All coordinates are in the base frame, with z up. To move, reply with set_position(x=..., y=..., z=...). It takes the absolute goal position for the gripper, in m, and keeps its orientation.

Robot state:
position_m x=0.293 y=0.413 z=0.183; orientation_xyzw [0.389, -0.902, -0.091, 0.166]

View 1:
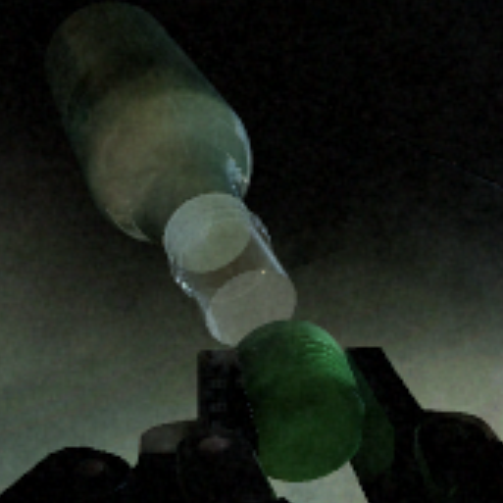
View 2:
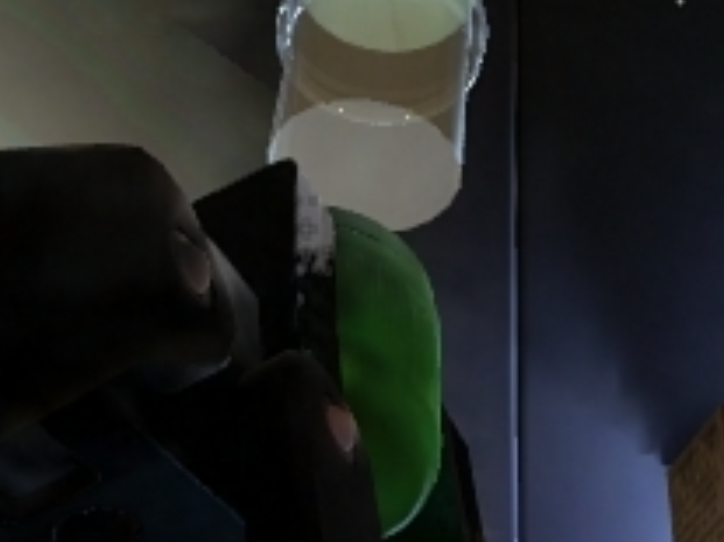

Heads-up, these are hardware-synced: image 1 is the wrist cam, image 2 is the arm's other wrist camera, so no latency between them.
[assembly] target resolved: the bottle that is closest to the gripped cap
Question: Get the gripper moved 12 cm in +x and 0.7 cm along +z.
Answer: set_position(x=0.413, y=0.413, z=0.190)
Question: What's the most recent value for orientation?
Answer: [0.389, -0.902, -0.091, 0.166]
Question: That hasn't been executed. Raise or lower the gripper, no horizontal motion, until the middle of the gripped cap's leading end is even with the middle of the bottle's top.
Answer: set_position(x=0.293, y=0.413, z=0.168)
